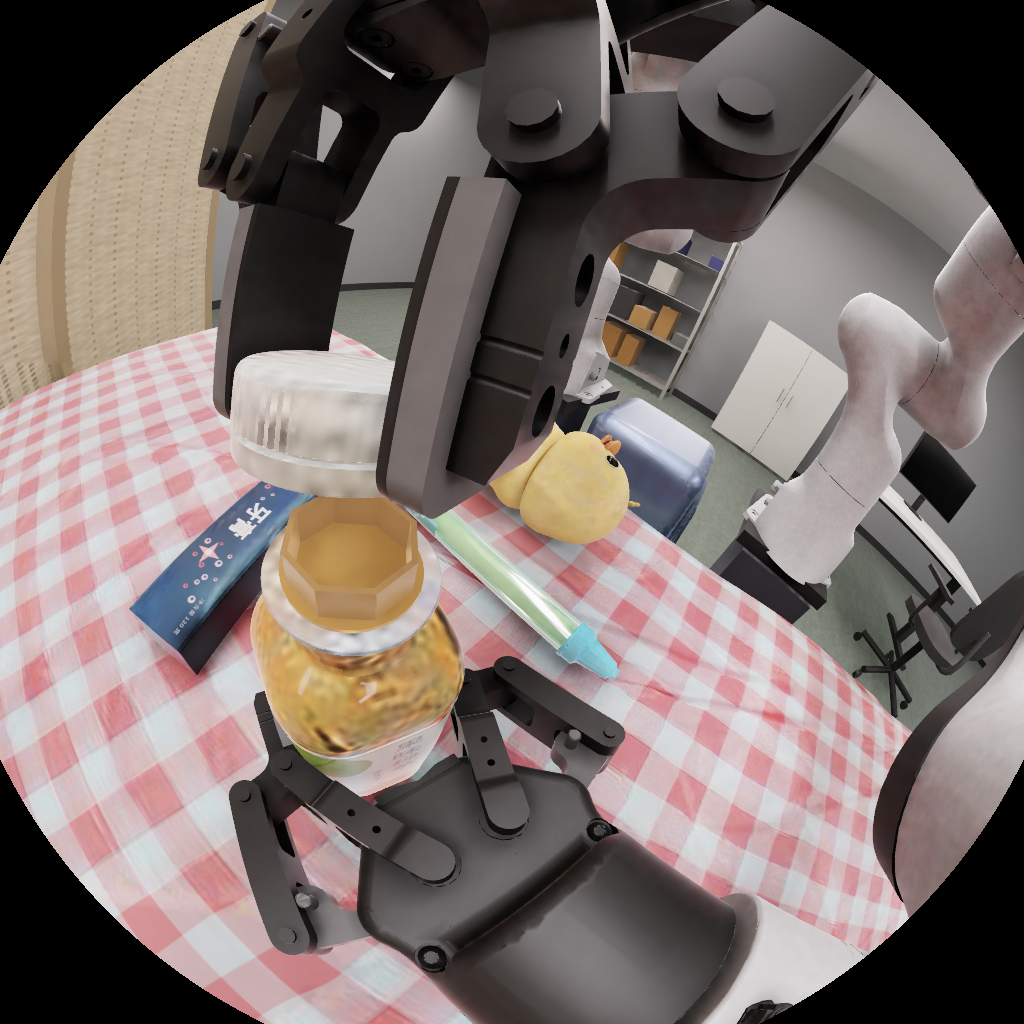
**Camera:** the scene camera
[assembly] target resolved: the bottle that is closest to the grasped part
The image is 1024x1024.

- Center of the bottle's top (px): x=350, y=535
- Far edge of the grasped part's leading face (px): x=341, y=418
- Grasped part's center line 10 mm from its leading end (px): x=347, y=387
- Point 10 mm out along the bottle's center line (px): x=351, y=499
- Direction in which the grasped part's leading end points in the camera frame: [-0.26, 0.87, 0.41]
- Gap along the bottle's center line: 23.2 mm
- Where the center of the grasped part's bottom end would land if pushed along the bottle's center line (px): x=339, y=544

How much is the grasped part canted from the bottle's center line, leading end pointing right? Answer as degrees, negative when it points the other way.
-4

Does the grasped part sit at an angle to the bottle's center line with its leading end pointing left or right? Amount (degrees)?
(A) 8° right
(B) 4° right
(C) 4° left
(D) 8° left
C

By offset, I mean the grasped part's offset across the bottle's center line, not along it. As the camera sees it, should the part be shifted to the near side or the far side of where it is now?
the far side

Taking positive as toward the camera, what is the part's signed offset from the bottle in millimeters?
+2.5 mm

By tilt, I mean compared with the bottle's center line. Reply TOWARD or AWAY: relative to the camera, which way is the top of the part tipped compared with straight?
AWAY

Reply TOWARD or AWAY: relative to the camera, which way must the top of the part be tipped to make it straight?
TOWARD
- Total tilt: 15°
